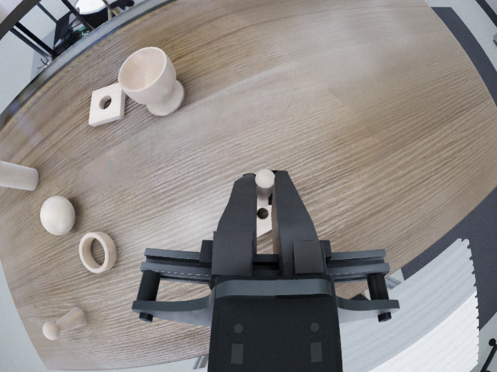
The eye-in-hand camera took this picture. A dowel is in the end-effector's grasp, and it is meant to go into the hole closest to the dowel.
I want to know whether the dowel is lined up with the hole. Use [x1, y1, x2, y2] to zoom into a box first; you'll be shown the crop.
[220, 150, 320, 250]
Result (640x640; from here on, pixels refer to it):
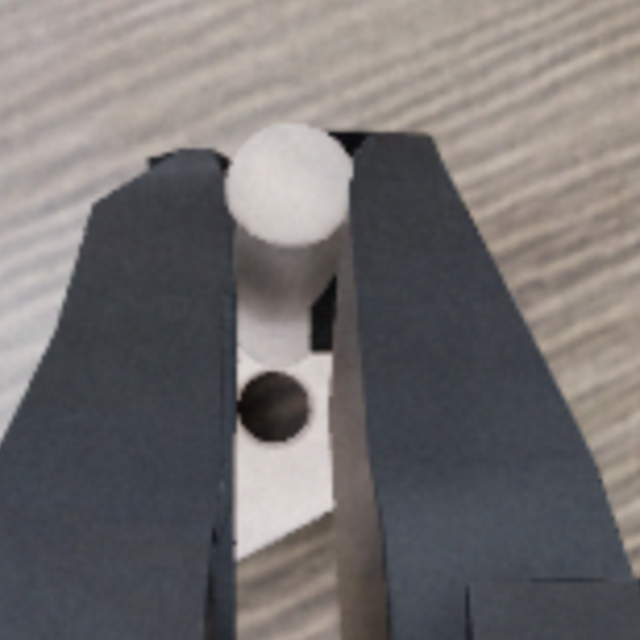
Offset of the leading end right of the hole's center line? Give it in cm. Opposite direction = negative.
+0.01
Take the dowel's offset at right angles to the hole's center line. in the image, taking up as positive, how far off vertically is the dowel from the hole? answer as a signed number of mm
+8.6 mm
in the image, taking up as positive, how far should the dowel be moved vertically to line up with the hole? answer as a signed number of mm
-8.6 mm
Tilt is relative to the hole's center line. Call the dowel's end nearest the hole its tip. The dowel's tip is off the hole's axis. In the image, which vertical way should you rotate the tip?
Up
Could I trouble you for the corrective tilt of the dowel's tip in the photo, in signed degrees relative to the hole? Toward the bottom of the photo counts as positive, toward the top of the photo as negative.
-9°
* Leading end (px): [278, 324]
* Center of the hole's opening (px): [274, 408]
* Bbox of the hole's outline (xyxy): [234, 367, 315, 448]
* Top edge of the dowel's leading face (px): [278, 281]
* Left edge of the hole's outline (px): [233, 408]
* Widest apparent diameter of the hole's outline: 81 px
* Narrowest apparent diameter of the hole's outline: 80 px
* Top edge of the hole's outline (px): [274, 367]
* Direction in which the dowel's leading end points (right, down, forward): [0.05, 0.27, 0.96]
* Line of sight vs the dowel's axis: 12°
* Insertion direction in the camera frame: [0.05, 0.11, 0.99]
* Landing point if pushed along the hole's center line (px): [275, 338]
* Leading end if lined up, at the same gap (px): [277, 411]
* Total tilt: 9°
